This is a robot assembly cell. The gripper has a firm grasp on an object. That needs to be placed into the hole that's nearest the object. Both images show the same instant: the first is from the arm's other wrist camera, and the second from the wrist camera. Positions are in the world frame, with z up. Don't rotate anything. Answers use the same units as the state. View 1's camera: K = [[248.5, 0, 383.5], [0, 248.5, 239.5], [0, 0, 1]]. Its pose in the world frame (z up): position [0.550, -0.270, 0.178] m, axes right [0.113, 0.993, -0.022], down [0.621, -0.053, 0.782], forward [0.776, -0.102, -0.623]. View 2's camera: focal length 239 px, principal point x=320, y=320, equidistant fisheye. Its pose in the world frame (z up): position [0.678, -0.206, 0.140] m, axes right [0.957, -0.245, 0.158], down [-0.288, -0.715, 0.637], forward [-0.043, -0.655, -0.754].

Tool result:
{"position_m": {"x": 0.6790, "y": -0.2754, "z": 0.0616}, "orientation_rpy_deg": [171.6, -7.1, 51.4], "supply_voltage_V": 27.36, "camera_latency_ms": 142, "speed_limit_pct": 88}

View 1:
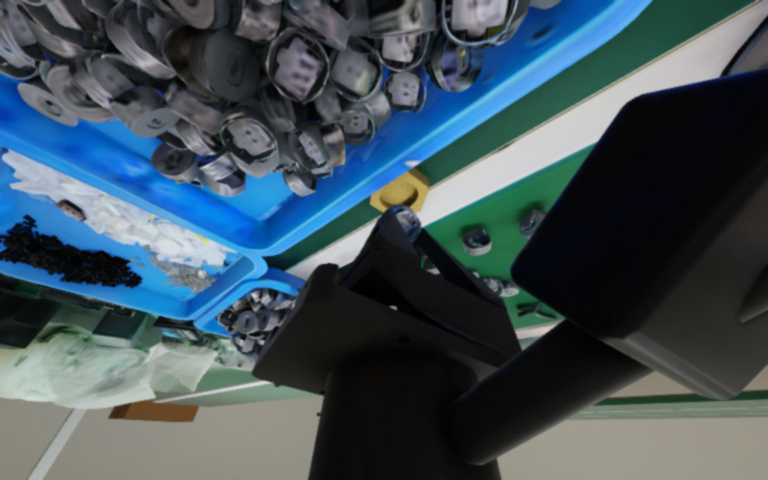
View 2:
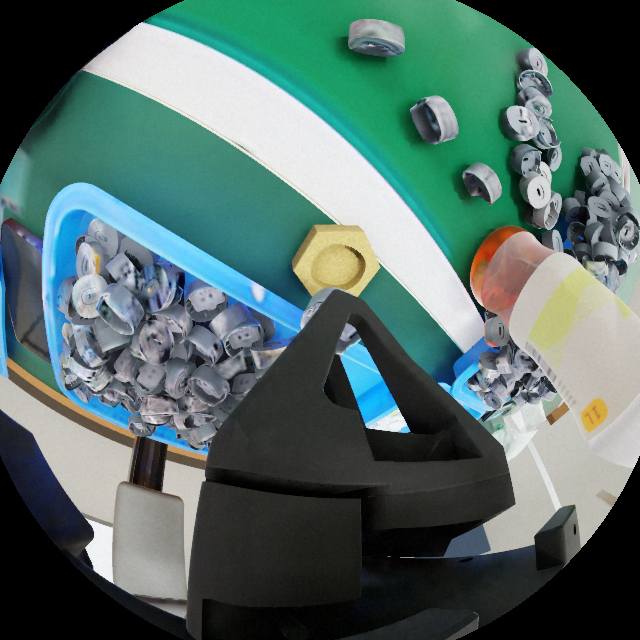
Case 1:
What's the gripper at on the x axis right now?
0.6790 m
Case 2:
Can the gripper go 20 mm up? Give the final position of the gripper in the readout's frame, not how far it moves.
{"x": 0.6790, "y": -0.2754, "z": 0.0816}
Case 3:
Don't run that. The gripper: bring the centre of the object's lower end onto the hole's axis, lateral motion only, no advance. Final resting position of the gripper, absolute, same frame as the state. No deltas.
{"x": 0.6884, "y": -0.2752, "z": 0.0616}
